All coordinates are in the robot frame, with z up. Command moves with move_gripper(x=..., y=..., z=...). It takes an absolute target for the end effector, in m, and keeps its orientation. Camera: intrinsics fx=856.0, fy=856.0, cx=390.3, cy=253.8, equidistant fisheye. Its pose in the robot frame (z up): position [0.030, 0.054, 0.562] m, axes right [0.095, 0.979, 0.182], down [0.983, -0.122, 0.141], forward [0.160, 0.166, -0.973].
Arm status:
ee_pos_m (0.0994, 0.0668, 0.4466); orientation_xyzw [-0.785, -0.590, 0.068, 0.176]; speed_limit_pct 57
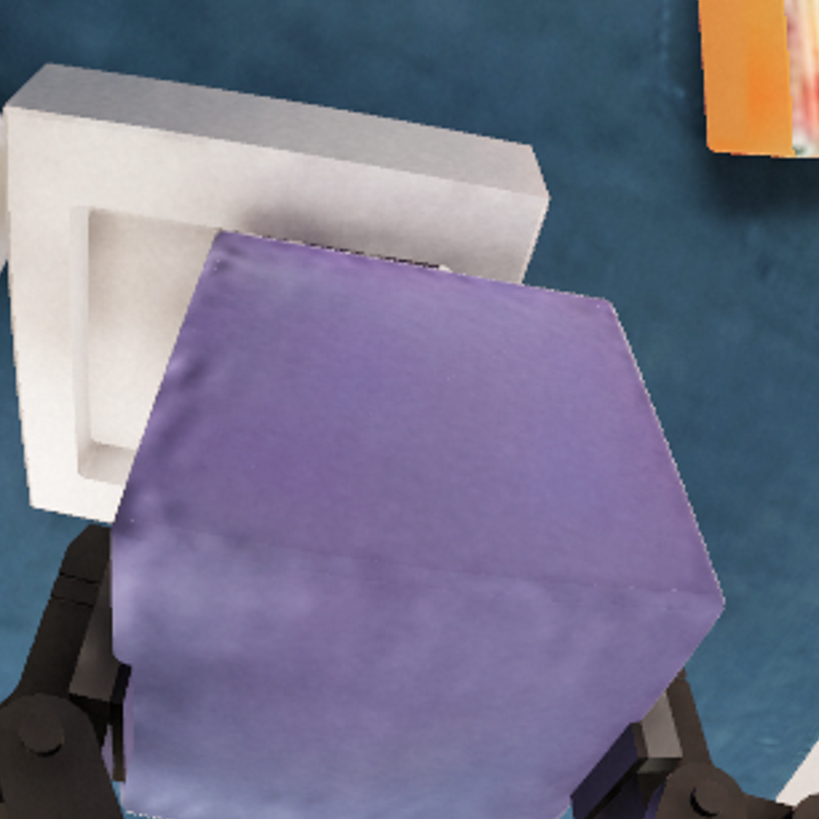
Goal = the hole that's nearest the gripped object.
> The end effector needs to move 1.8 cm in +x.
move_gripper(x=0.1174, y=0.0668, z=0.4466)
